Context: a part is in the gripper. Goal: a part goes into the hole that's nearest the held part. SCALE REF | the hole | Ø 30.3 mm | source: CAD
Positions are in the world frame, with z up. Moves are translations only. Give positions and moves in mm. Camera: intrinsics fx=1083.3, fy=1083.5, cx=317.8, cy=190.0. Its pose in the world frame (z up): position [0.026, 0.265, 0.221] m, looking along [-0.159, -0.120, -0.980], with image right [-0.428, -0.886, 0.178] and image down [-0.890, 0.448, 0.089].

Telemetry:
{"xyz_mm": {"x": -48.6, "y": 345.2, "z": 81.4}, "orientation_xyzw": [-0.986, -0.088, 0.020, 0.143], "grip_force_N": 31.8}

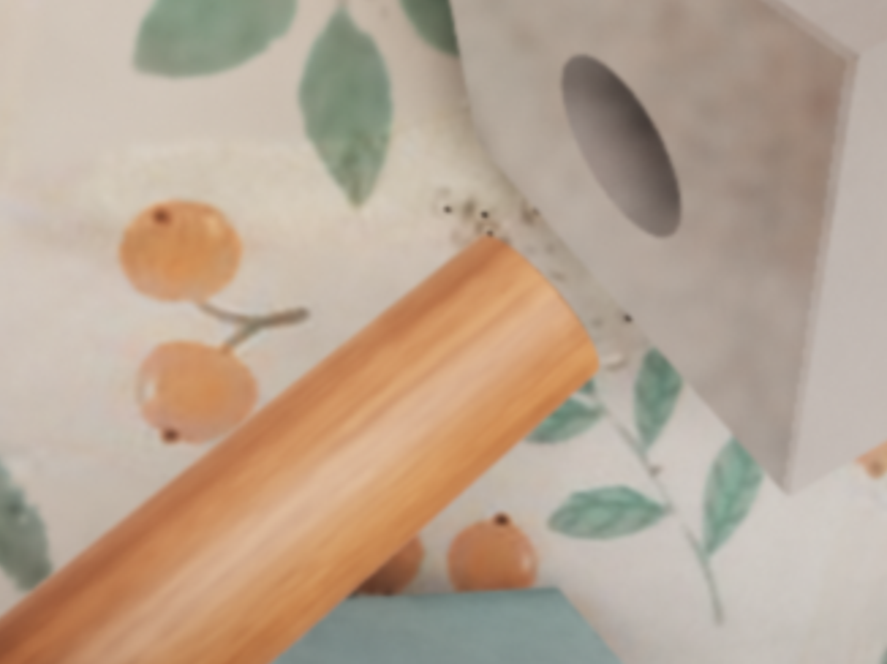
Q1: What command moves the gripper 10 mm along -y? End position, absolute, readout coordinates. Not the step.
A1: {"x": -48.6, "y": 335.2, "z": 81.4}
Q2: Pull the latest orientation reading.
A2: [-0.986, -0.088, 0.020, 0.143]
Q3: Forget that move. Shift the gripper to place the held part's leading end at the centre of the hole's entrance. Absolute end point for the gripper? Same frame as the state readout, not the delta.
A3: {"x": -35.5, "y": 322.4, "z": 74.9}
